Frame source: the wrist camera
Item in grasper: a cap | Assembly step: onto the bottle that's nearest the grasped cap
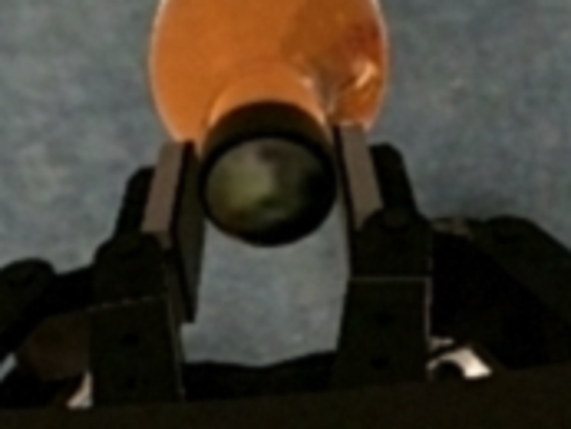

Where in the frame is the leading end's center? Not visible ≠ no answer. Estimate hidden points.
x=267, y=158
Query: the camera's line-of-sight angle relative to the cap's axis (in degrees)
30
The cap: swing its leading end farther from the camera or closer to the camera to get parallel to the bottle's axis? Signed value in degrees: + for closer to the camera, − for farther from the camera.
-1
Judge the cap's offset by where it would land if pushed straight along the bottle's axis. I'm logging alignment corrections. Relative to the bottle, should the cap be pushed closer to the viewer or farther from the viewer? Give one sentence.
It should be pushed closer to the viewer.
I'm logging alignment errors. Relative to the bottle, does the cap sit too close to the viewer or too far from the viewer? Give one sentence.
It sits too far from the viewer.
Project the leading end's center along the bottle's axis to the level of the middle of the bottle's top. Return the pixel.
x=267, y=154
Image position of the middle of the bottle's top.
x=265, y=147
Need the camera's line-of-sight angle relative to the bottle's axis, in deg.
28
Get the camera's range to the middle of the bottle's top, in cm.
20.2 cm
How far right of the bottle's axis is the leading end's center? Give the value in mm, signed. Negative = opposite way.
0
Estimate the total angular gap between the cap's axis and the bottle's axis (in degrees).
1
